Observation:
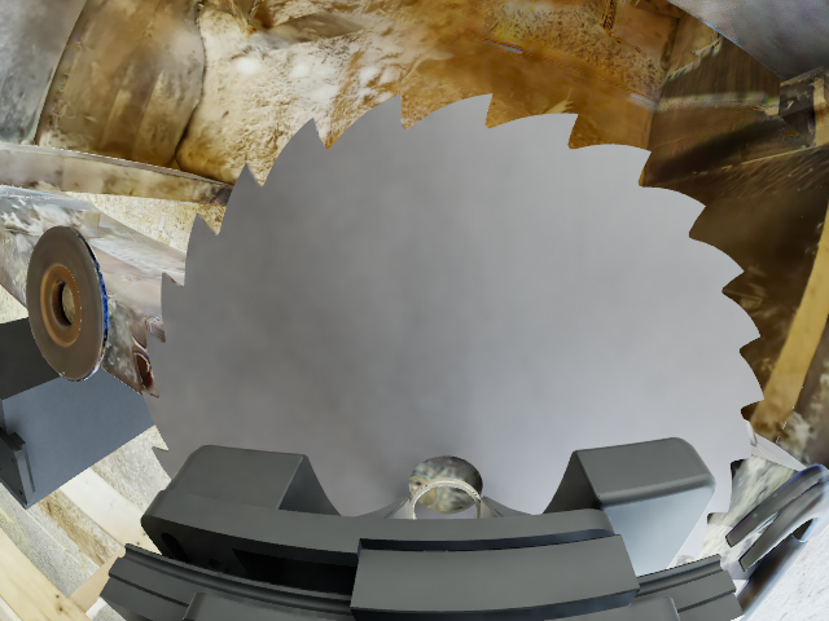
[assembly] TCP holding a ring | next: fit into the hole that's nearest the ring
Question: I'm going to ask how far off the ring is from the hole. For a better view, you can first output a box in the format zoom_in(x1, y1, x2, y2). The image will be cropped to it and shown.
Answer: zoom_in(380, 440, 510, 570)
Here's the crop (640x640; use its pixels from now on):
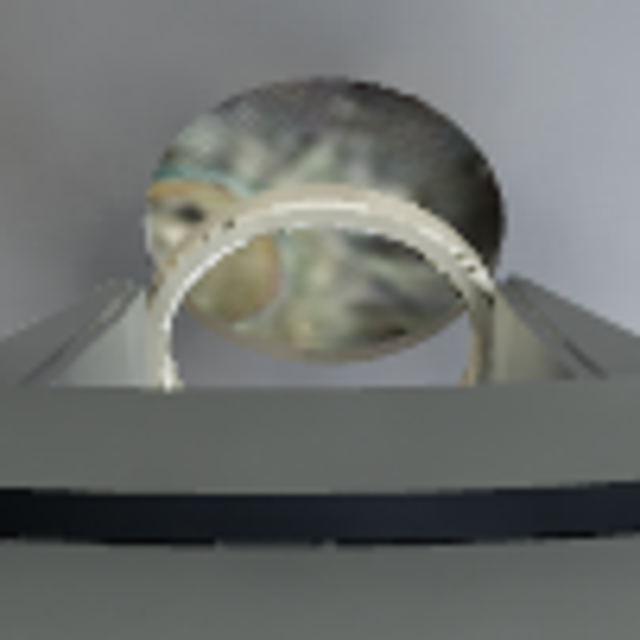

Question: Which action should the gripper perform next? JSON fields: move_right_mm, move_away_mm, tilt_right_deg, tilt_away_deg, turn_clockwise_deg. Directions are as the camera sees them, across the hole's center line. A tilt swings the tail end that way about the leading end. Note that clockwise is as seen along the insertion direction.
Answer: {"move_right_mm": -0.2, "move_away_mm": -8.0, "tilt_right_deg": -2, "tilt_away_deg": 5, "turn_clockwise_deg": 0}

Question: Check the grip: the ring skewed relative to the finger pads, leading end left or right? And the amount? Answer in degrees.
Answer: Hard to tell from this view: somewhere between 9° left and 28° right. I'd look again from closer, or from another side.
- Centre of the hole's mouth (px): x=324, y=228
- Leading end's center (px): x=319, y=336
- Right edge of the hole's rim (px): x=505, y=235
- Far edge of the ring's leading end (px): x=310, y=474
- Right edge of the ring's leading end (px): x=499, y=339
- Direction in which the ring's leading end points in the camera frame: [0.07, -0.07, 0.99]
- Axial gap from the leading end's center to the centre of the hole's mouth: 4.9 mm
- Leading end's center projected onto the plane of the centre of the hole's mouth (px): x=322, y=302
